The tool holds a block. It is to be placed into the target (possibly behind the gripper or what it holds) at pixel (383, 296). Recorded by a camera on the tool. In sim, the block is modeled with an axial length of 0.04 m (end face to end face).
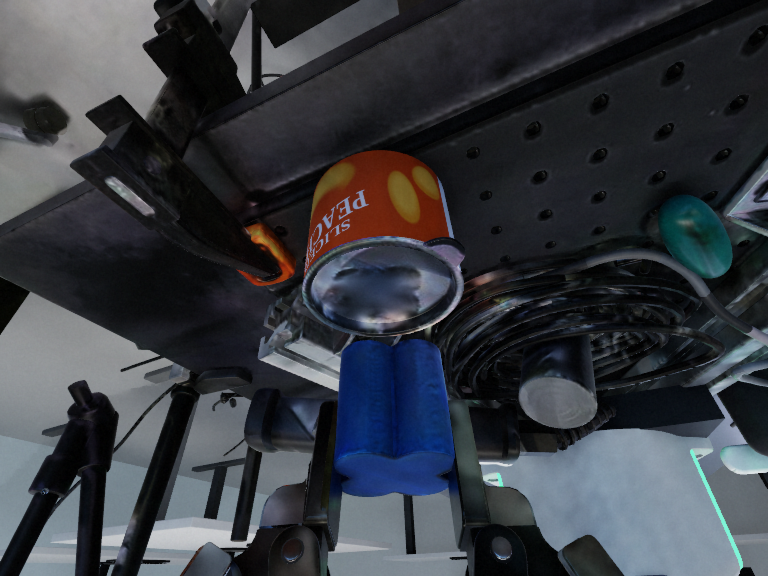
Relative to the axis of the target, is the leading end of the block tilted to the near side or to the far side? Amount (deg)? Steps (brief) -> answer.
Leading end at [390, 368]
30 mm back along its center line: [393, 445]
If it were straight, that would be at [393, 450]
The difference has a component of 3.5 px to the near side
At about 0.84 px/mm, that's 3.5 / 0.84 = 4.2 mm
Its tail end leans asin(4.2 / 30) = 8° that way, so its leading end points to the far side
Final answer: Far side, 8°

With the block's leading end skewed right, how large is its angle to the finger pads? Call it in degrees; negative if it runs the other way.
-1

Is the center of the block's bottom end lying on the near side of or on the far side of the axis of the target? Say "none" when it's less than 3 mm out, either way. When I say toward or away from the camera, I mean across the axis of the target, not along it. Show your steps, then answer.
Leading end at [390, 368], target at [383, 296]
Gap along the axis ≈ 25.7 mm
Pushed straight in, it lands at [388, 313]
Its miss has a component of 17.8 px to the far side
Scale that way ≈ 1.39 px/mm
Offset = 17.8 / 1.39 = 12.8 mm
Final answer: Far side

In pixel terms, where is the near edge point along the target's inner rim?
[381, 245]

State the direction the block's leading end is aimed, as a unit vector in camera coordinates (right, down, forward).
[-0.02, -0.69, 0.72]

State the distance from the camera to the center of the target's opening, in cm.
15.1 cm

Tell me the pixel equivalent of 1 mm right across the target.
2.5

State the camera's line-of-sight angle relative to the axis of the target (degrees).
53°
